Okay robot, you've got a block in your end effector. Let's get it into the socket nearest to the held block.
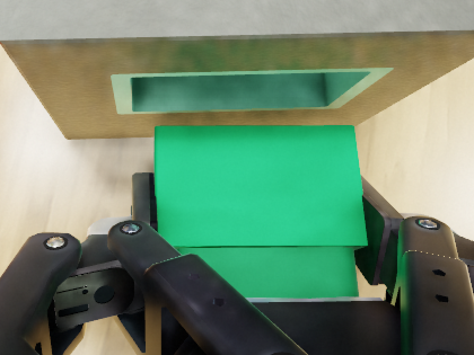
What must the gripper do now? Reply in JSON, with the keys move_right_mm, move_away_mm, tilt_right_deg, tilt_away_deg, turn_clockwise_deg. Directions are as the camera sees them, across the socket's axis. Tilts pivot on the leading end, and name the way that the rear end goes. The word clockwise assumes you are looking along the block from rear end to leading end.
{"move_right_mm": -0.8, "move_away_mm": -26.0, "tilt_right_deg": 0, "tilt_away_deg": 7, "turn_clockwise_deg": 1}

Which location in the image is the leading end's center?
[245, 141]

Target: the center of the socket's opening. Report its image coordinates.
[239, 93]

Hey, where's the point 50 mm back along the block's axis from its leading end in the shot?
[254, 291]

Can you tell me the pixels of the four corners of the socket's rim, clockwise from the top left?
[129, 77], [372, 71], [326, 106], [132, 111]

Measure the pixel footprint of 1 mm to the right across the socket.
3.4

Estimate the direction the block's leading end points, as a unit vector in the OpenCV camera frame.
[-0.01, -0.96, 0.28]

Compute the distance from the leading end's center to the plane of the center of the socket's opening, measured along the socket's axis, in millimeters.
9.1 mm

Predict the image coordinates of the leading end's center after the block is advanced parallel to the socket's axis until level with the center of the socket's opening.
[243, 116]

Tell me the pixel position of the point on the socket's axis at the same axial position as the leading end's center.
[241, 123]

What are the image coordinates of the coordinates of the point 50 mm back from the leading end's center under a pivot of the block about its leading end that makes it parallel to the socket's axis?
[255, 290]

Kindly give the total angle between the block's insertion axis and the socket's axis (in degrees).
7.2°
